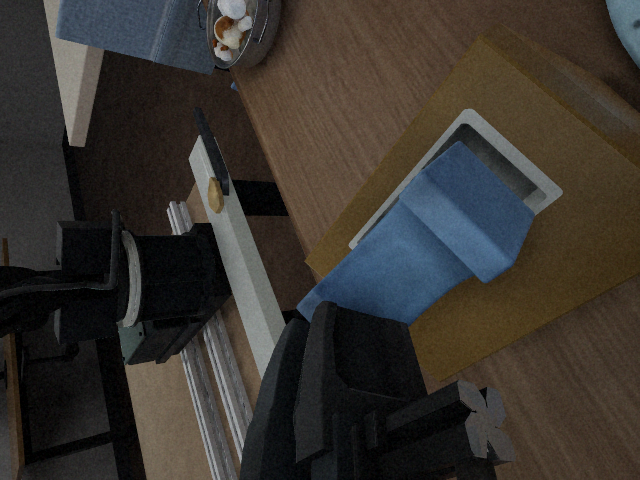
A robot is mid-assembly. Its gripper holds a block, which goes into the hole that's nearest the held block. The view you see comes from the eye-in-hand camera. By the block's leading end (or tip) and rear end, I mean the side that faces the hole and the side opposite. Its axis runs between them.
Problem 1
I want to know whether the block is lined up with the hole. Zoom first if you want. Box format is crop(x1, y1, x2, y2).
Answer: crop(250, 0, 630, 380)
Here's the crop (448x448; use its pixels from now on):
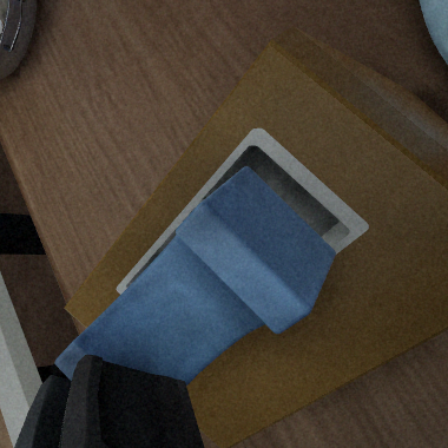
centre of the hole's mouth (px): [221, 263]
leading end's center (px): [205, 286]
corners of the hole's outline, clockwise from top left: [252, 142], [355, 228], [197, 354], [123, 288]
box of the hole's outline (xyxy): [123, 142, 355, 354]
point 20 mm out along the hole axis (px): [199, 296]
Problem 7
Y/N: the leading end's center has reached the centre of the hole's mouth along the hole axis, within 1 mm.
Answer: no
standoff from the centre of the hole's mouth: 21 mm
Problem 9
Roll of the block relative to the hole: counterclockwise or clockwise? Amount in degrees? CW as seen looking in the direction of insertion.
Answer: 1° clockwise
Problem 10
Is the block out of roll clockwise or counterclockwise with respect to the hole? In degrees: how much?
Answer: 1° clockwise
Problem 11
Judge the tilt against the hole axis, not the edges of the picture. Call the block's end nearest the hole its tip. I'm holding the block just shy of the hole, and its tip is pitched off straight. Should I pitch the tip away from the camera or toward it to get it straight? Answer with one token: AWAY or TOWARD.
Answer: TOWARD
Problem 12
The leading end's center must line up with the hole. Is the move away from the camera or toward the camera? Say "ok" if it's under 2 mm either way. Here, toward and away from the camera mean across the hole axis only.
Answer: away
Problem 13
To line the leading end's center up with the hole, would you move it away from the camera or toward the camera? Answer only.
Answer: away
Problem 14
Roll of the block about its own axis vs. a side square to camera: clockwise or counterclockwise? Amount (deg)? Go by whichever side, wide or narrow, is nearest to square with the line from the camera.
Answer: 10° clockwise
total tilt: 5°
